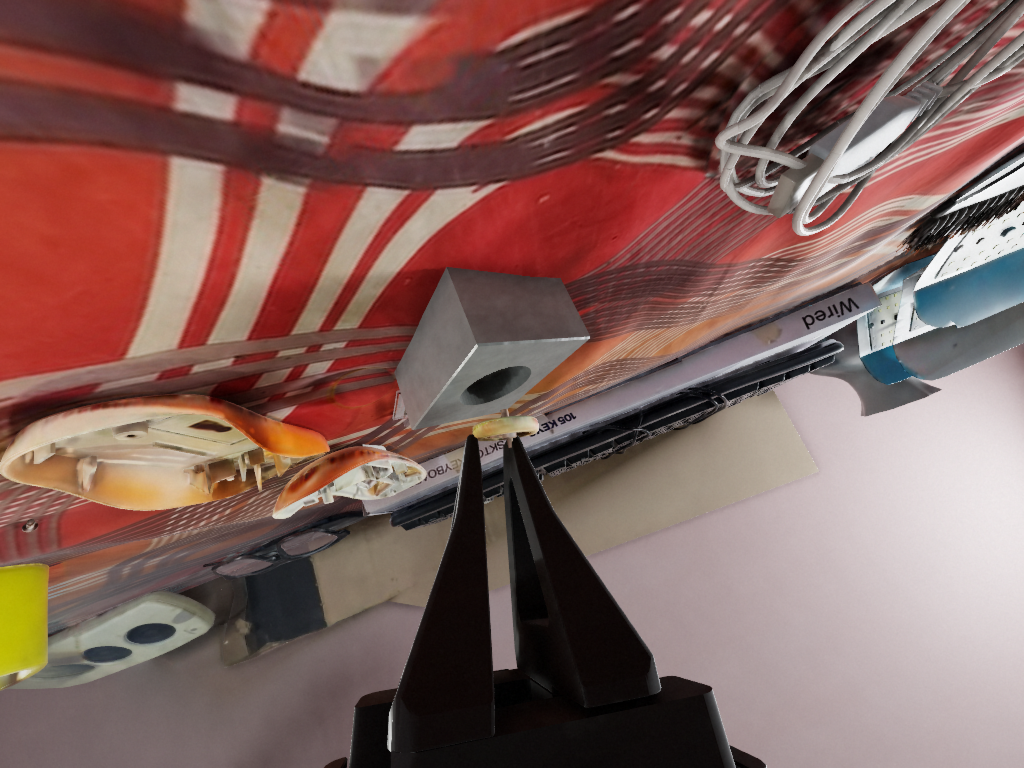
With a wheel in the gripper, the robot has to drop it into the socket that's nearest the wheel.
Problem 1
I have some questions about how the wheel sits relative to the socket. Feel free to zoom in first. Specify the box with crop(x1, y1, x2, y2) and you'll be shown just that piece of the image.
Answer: crop(400, 340, 550, 490)
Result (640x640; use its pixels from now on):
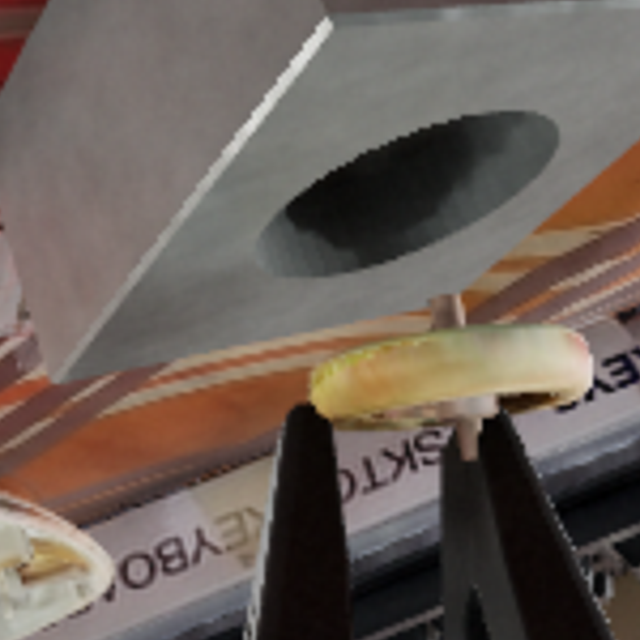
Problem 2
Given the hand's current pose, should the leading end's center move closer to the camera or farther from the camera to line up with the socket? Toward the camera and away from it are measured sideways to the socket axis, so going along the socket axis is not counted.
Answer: closer
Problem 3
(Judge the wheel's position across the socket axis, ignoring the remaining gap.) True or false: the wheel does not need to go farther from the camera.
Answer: True
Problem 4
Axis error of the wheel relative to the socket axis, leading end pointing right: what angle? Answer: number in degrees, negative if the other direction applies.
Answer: 15
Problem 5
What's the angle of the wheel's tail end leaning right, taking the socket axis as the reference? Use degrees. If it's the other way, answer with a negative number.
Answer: -15
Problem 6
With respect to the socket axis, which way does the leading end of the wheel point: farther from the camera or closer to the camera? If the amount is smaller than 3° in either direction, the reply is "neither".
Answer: closer
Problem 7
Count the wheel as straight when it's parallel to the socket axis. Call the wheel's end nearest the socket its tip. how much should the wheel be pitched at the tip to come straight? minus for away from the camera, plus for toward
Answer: -4°
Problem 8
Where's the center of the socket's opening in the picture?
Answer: (408, 200)
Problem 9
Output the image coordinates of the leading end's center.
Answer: (444, 297)
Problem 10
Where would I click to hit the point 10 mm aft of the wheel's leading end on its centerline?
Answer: (458, 412)
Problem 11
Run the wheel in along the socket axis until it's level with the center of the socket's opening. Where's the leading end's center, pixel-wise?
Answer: (418, 230)
